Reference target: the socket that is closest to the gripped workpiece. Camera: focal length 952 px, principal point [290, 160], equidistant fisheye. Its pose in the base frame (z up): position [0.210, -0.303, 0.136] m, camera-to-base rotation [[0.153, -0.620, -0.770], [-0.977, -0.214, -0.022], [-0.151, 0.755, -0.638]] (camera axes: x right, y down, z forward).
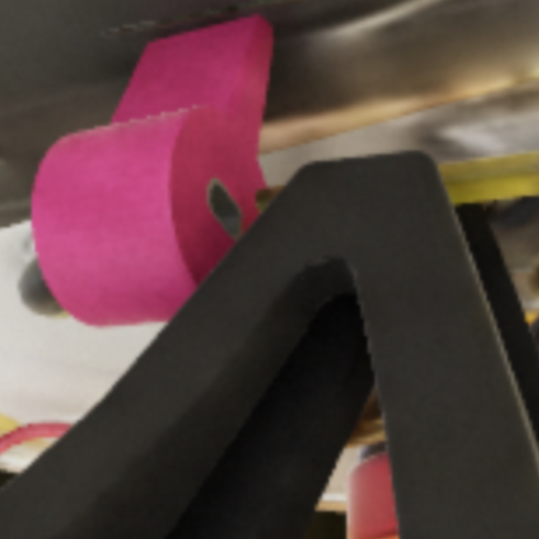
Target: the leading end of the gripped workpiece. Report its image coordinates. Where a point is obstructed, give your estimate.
[262, 207]
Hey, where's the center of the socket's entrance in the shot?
[225, 209]
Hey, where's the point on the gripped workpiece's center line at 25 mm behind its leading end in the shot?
[485, 182]
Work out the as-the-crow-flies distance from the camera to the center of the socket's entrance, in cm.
10.0 cm
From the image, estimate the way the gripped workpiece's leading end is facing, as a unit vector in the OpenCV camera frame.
[-0.90, 0.12, 0.42]
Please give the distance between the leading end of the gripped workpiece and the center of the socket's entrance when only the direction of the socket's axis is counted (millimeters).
1.5 mm
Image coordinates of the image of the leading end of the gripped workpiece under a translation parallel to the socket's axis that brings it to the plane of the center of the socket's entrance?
[250, 209]
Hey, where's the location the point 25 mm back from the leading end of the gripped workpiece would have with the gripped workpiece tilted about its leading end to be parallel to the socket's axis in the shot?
[484, 172]
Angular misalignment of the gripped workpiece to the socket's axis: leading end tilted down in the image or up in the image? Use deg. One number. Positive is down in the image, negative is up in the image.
-2
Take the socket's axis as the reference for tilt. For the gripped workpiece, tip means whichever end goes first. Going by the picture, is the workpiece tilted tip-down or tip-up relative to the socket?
tip-up
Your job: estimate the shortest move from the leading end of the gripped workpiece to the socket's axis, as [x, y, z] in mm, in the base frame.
[3.9, 2.6, 3.6]
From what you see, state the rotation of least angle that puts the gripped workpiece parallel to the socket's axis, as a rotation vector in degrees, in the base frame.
[2, 1, 1]
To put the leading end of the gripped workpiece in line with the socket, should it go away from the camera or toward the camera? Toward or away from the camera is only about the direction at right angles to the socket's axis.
toward
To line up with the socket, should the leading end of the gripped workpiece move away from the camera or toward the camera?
toward
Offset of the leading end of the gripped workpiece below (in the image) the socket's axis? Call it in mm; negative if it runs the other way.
0.4
